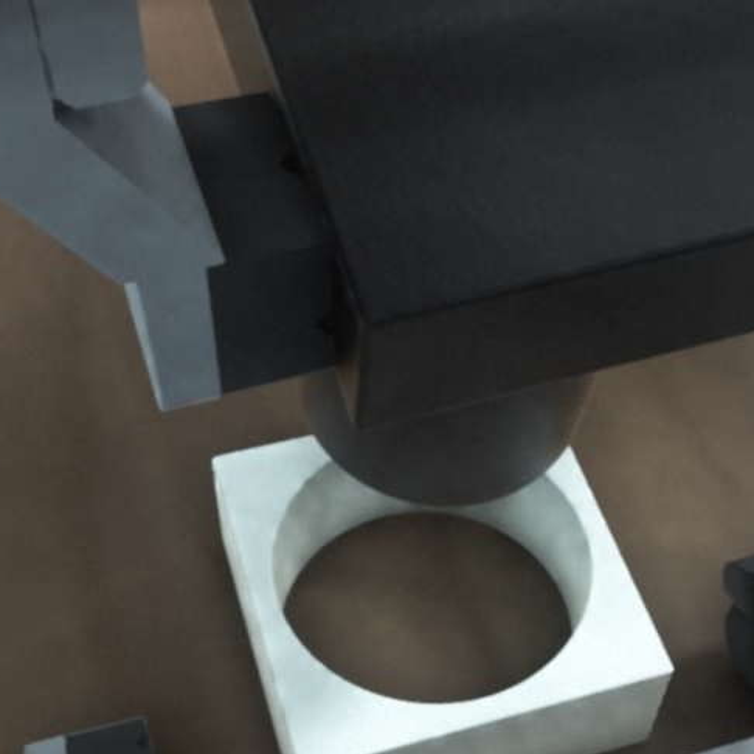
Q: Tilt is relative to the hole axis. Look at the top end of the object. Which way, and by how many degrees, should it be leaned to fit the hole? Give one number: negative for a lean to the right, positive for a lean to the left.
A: +4°
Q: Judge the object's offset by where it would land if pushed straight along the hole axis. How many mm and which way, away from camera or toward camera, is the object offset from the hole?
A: 14.4 mm away from the camera.
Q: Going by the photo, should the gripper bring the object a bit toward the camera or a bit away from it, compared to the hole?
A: A bit toward the camera, 14.4 mm.
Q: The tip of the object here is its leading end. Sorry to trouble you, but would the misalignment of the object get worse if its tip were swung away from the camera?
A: Yes
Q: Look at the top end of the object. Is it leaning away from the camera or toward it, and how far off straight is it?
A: Toward the camera, 10 degrees
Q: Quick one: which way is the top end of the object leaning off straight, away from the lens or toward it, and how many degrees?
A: Toward the lens, 10°
